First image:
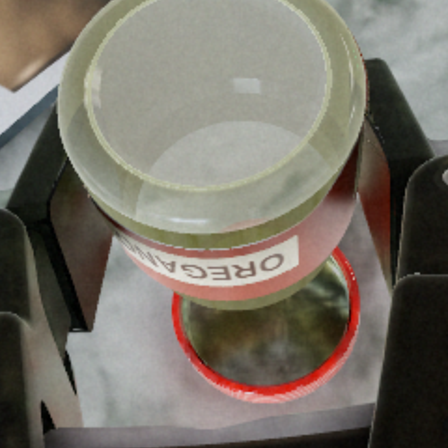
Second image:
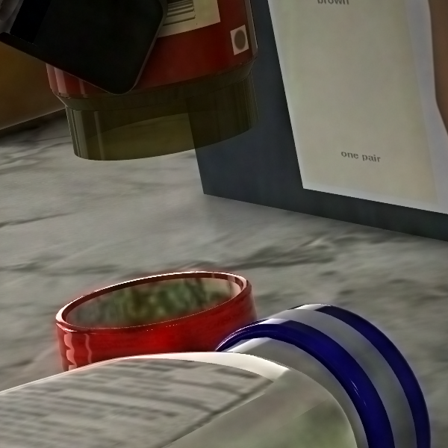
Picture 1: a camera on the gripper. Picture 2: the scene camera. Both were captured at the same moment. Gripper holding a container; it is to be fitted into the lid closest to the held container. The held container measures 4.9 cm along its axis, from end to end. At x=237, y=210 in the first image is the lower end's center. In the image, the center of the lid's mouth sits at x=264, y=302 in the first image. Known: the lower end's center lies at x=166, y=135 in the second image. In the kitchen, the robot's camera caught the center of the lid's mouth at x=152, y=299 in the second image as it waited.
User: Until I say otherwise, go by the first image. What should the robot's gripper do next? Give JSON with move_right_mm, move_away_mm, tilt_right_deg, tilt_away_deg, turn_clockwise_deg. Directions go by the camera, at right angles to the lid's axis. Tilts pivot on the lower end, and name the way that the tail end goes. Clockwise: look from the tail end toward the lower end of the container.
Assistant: {"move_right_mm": -0.2, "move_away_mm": -9.1, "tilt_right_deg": -1, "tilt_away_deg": 0, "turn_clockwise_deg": 0}
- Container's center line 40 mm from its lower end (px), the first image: x=212, y=107
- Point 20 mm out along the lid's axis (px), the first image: x=256, y=277
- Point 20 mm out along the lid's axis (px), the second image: x=136, y=211
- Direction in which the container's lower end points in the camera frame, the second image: [0.18, 0.94, 0.30]
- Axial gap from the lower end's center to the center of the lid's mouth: 35 mm
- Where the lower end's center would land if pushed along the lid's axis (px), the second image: x=193, y=293
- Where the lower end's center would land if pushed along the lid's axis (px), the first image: x=254, y=267
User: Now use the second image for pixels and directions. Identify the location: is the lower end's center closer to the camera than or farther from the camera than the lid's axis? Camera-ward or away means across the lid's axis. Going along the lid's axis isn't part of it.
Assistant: Closer
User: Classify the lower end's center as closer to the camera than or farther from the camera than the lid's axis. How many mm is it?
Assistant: Closer, 1 mm
